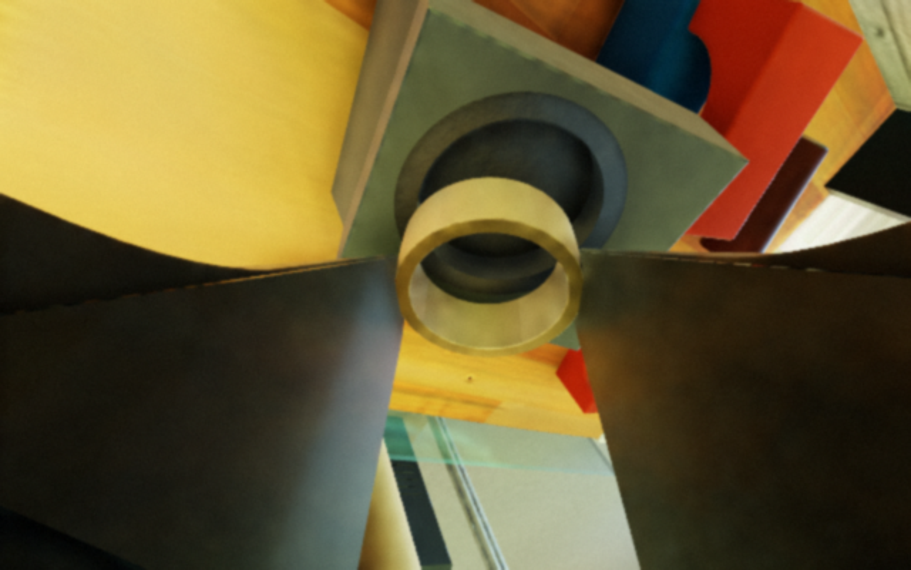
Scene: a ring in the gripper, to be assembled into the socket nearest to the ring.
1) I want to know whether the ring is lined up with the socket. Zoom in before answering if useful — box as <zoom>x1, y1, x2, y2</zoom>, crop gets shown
<zoom>280, 100, 630, 450</zoom>
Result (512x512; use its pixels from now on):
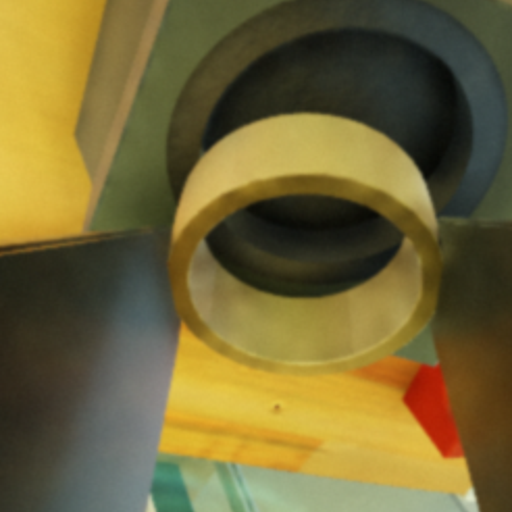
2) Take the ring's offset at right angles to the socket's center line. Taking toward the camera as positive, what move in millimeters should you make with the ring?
8 mm
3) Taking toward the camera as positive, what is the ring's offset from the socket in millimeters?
-8 mm
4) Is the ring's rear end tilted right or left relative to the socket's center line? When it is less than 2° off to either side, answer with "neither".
left
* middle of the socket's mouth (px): (336, 160)
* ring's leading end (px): (303, 223)
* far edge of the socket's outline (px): (354, 259)
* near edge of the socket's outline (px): (312, 32)
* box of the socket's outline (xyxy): [200, 28, 473, 262]
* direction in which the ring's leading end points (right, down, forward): [0.05, -0.67, 0.74]
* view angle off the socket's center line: 34°
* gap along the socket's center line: 3 mm
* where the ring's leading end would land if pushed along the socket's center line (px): (301, 212)
